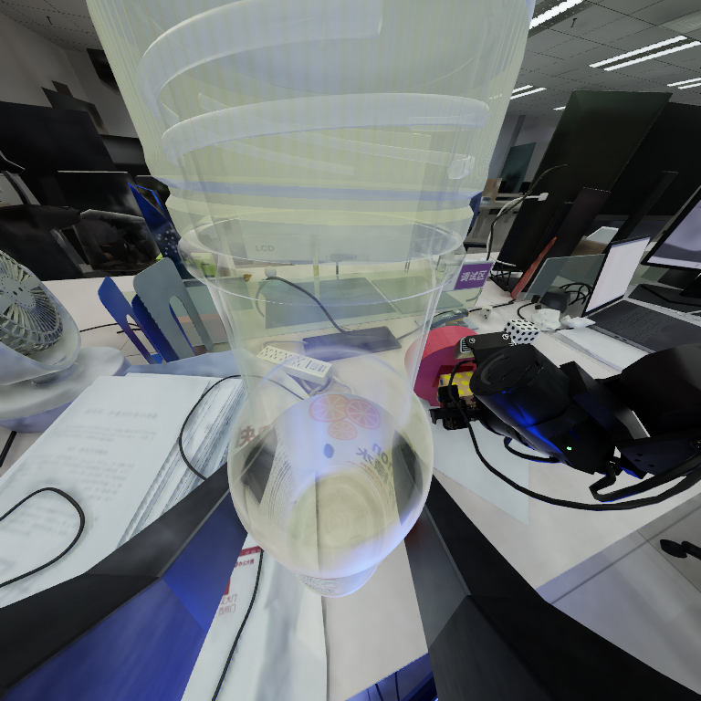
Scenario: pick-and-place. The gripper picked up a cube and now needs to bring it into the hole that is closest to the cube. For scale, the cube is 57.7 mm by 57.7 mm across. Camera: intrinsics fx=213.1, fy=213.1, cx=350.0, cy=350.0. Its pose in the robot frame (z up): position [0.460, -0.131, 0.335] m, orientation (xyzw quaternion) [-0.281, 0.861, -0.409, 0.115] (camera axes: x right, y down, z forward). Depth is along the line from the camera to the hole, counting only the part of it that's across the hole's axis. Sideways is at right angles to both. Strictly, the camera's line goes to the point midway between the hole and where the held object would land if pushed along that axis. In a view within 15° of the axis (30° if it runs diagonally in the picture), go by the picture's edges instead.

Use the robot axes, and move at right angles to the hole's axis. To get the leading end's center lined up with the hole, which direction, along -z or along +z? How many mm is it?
Can't tell exactly from this view: probably between 5 mm +z and 16 mm +z. A closer look or another angle would help.
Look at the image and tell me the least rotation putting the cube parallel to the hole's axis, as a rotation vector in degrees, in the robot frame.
[-8, -6, -5]
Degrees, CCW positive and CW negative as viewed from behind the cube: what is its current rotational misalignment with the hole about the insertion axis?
7°
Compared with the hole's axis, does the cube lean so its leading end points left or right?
Left
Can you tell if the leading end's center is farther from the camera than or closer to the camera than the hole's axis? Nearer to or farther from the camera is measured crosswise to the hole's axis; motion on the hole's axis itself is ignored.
Farther
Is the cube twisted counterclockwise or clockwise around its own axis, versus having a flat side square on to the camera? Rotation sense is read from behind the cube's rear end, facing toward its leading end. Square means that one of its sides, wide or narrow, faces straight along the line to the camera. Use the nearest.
Clockwise
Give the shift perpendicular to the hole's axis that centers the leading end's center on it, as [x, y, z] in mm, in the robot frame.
[2.1, 1.5, 10.9]
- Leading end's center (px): (453, 385)
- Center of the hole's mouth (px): (451, 377)
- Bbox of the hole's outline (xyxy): [431, 365, 474, 388]
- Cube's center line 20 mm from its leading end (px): (459, 392)
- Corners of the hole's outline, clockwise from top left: (440, 365), (474, 366), (461, 388), (431, 387)
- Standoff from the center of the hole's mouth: 10 mm
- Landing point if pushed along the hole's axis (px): (451, 381)
